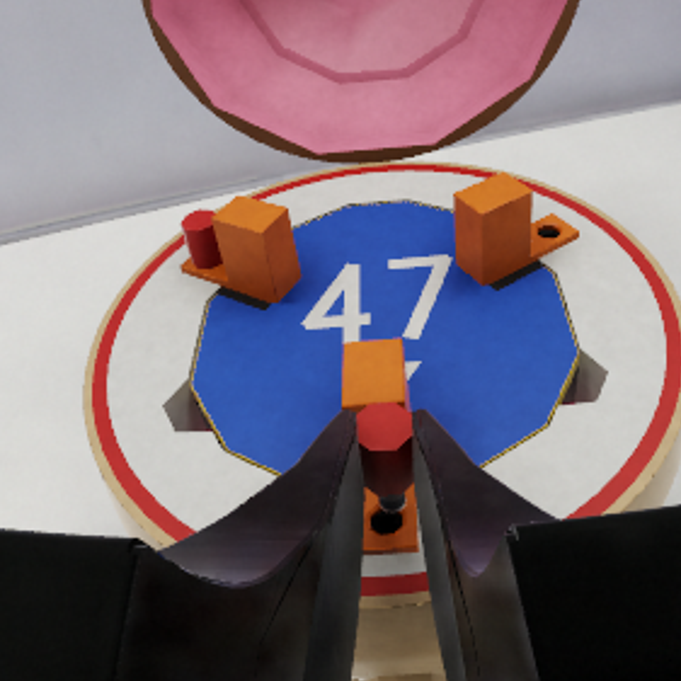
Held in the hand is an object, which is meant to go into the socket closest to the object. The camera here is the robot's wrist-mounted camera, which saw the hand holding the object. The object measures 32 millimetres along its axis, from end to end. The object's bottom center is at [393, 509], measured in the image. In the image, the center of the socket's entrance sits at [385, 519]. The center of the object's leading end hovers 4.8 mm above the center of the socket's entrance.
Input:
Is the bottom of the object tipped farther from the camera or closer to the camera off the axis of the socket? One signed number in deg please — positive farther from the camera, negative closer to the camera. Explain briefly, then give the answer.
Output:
Bottom at [393, 509]
30 mm back along its center line: [383, 430]
If it were straight, that would be at [380, 428]
The difference has a component of 2.6 px closer to the camera
At about 3.95 px/mm, that's 2.6 / 3.95 = 0.7 mm
Its top leans asin(0.7 / 30) = 1° that way, so its bottom points farther from the camera
Answer: 1
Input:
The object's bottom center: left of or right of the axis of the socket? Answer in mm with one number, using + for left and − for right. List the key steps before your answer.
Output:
Bottom at [393, 509], socket at [385, 519]
Gap along the axis ≈ 4.8 mm
Pushed straight in, it lands at [395, 520]
Its miss has a component of 9.1 px right
Scale that way ≈ 4.35 px/mm
Offset = 9.1 / 4.35 = 2.1 mm
Answer: -2.1
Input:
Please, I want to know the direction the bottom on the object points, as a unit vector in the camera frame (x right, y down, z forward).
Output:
[0.04, 0.81, 0.59]
